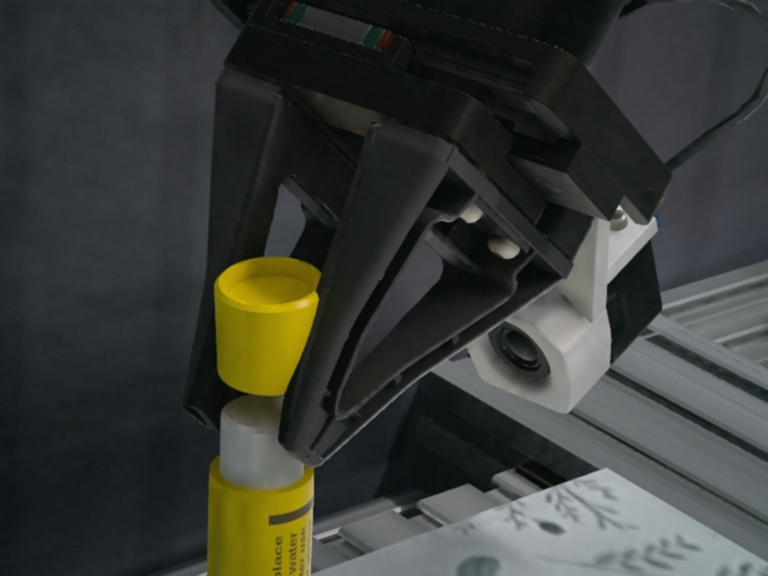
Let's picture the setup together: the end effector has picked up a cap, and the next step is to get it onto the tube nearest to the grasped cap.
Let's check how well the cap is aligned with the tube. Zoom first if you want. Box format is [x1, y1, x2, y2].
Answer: [120, 260, 400, 540]
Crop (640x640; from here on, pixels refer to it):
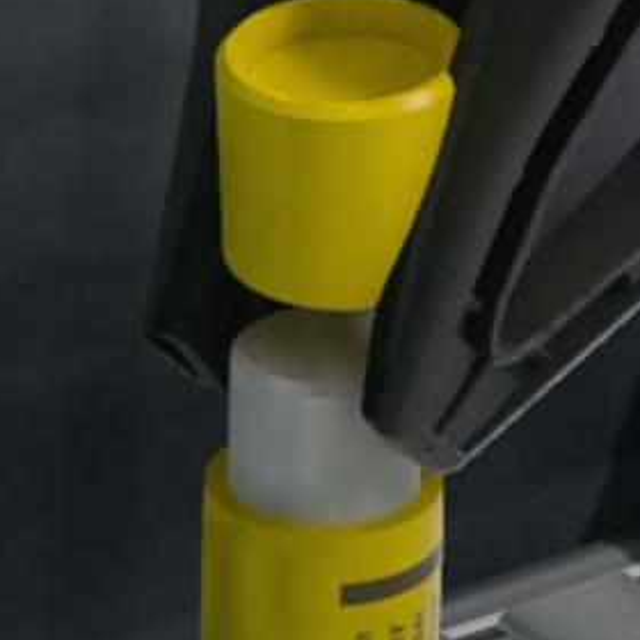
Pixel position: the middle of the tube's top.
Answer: [328, 344]
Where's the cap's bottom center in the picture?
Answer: [350, 244]
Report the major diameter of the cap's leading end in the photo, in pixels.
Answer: 255
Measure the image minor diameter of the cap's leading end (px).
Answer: 129
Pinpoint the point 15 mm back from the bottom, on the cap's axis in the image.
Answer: [346, 114]
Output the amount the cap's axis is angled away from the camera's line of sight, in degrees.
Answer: 60
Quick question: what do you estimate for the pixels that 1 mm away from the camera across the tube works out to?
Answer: 4.5
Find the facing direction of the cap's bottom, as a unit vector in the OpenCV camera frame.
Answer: [0.00, 0.88, 0.48]
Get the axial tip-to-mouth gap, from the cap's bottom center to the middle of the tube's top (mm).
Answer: 10.2
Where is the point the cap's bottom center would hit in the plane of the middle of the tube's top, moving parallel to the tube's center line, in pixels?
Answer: [347, 334]
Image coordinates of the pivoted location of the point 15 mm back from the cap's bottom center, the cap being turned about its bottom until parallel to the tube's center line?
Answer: [354, 108]
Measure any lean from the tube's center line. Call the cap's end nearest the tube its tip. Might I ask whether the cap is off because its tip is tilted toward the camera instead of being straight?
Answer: No
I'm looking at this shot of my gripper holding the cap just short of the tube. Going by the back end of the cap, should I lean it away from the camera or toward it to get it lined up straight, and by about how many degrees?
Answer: Away from the camera, 5°
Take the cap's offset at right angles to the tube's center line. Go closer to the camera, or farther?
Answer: Closer.
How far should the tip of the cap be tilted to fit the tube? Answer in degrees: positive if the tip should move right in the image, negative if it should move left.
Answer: -3°
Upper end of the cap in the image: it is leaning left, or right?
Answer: left
